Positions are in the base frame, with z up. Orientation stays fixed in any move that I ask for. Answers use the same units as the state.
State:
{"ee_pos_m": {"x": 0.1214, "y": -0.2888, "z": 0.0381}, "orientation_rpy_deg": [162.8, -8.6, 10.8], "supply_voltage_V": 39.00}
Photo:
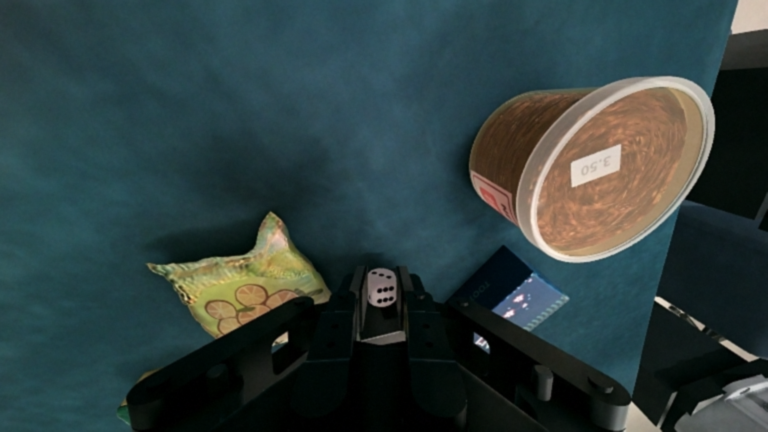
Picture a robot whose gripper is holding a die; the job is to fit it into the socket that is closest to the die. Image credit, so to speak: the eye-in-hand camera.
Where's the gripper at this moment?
{"x": 0.1214, "y": -0.2888, "z": 0.0381}

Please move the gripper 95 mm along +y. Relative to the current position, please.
{"x": 0.0000, "y": 0.0950, "z": 0.0000}
